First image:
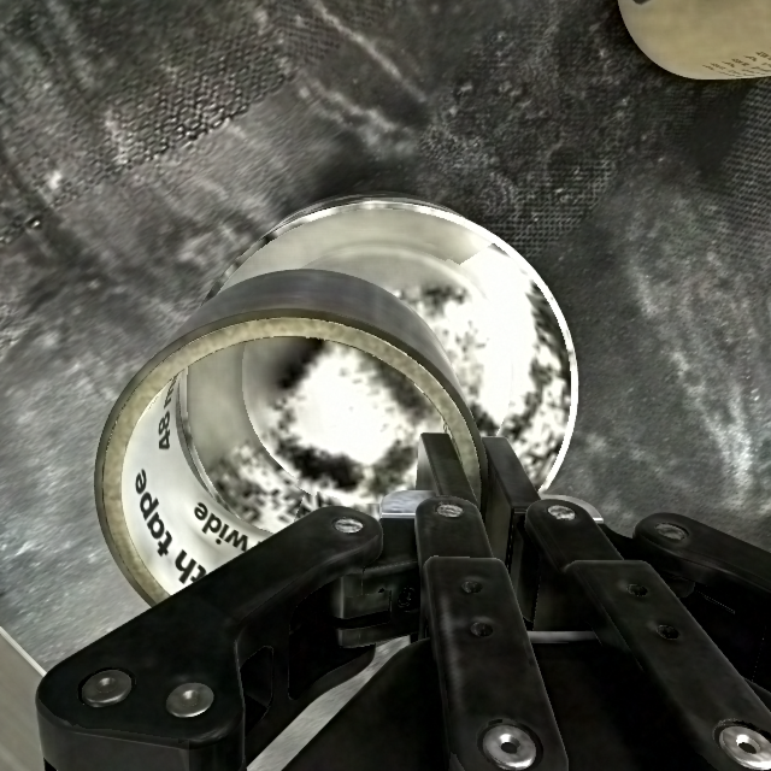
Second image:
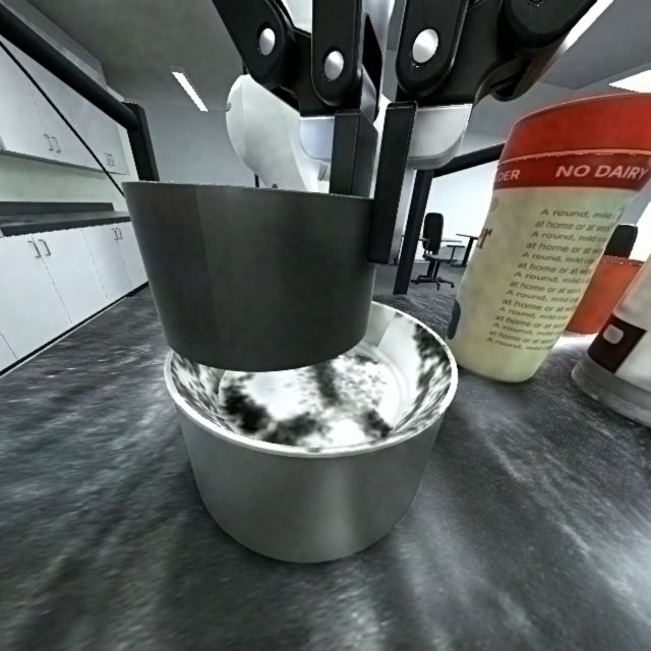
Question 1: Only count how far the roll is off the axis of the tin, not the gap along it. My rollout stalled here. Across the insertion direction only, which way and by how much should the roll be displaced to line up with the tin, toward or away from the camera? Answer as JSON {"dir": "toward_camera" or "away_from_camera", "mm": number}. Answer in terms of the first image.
{"dir": "toward_camera", "mm": 3}
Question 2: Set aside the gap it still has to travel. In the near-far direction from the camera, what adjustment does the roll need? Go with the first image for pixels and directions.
Move it nearer the camera.
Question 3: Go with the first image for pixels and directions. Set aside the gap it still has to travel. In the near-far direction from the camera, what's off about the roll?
It's too far from the camera.
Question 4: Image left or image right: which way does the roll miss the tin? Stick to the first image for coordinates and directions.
Image left
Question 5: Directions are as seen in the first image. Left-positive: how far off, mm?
21 mm
